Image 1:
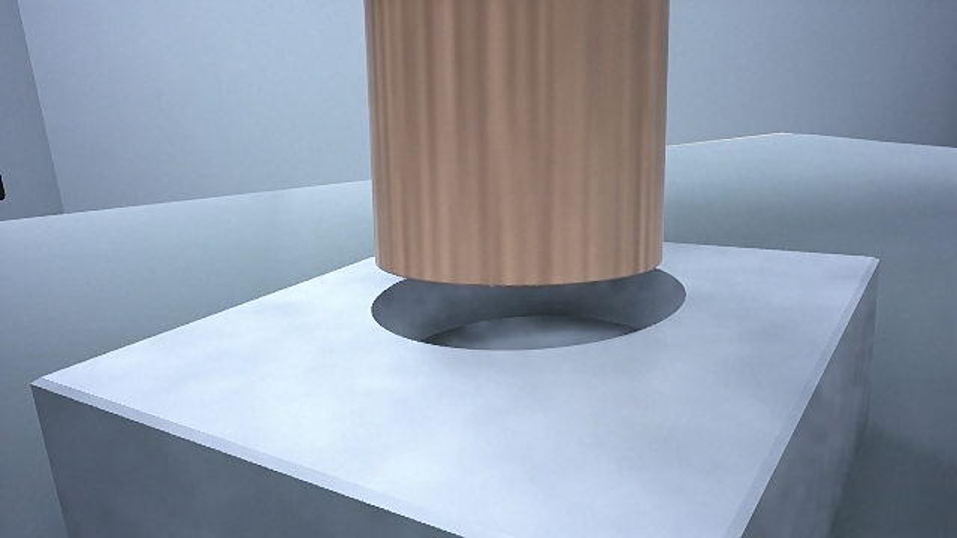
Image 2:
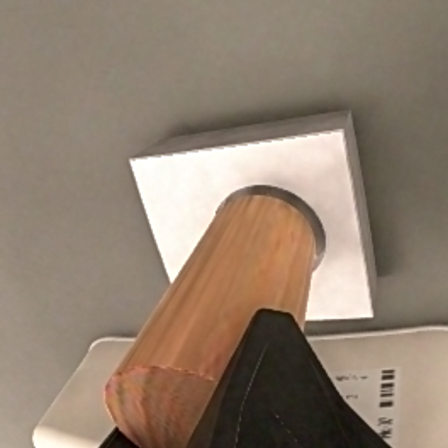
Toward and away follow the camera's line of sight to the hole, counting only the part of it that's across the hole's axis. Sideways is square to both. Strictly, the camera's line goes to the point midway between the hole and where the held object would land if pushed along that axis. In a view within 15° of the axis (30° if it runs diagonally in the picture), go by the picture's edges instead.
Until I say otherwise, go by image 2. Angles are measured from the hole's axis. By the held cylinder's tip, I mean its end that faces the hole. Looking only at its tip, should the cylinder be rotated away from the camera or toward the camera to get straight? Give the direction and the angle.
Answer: Toward the camera, 3.7°

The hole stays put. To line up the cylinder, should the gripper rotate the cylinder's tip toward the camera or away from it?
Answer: Rotate the tip 3.7° toward the camera.

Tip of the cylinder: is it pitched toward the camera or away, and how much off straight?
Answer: Away, 3.7°

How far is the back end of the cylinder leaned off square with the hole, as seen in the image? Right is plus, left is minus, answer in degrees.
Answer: 4.5°

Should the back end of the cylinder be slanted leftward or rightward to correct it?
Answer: It should be slanted leftward.

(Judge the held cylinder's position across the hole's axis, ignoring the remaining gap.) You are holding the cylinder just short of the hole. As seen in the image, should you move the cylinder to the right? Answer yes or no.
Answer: Yes

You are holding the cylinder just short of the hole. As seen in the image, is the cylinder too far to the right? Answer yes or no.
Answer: No

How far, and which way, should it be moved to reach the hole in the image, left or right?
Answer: 1 mm right
